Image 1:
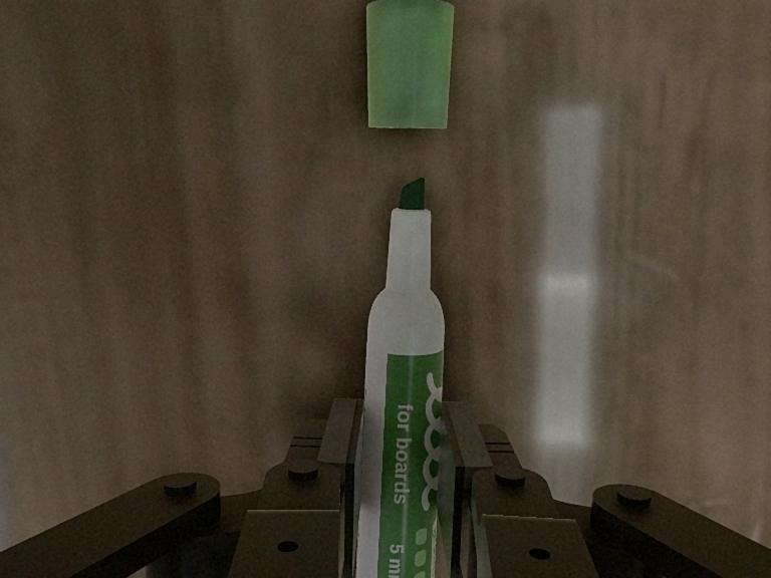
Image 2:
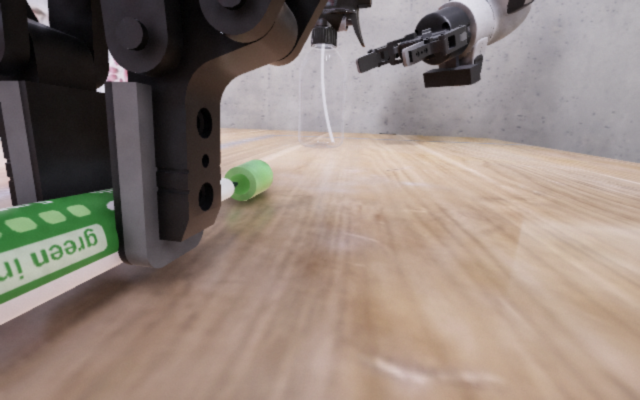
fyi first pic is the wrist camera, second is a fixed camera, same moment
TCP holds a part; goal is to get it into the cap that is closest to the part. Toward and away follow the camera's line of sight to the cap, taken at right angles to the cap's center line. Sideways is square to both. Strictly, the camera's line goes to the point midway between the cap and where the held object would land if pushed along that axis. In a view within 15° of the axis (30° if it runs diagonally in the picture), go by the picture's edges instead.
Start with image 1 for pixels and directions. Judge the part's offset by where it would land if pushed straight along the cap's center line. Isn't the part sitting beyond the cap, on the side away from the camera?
No
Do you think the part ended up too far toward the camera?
Yes
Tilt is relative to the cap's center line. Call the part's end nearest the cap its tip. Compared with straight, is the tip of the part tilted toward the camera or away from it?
The tip is tilted 2.5° away from the camera.
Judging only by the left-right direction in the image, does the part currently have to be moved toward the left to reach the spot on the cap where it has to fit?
Yes
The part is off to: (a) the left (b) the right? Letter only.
b
